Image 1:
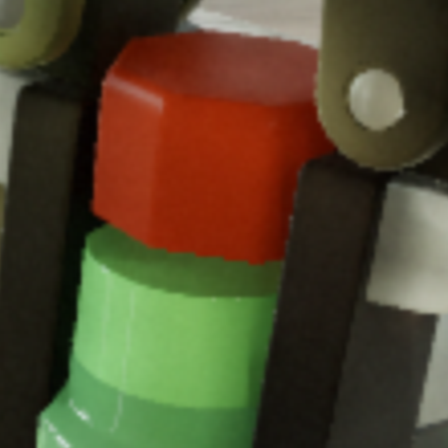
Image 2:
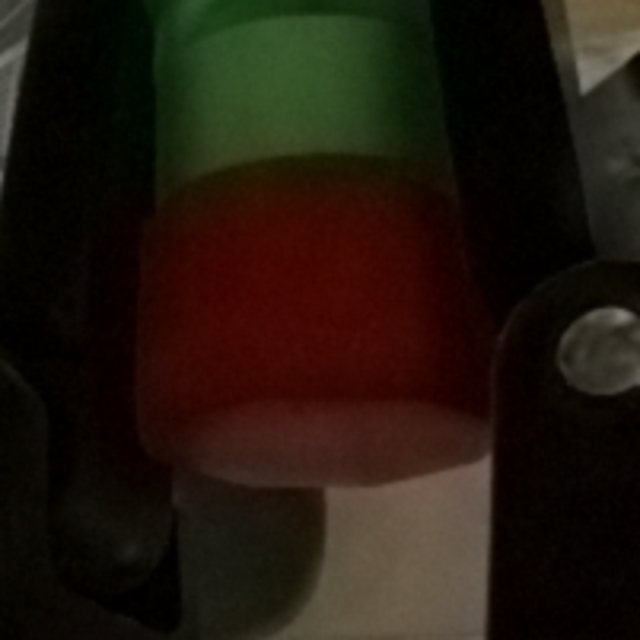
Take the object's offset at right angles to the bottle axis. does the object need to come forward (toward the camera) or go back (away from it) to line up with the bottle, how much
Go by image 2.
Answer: back, 1.8 mm

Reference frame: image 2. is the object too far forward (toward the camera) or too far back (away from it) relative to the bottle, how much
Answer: too far forward, 1.8 mm

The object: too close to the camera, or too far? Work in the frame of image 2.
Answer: Too close
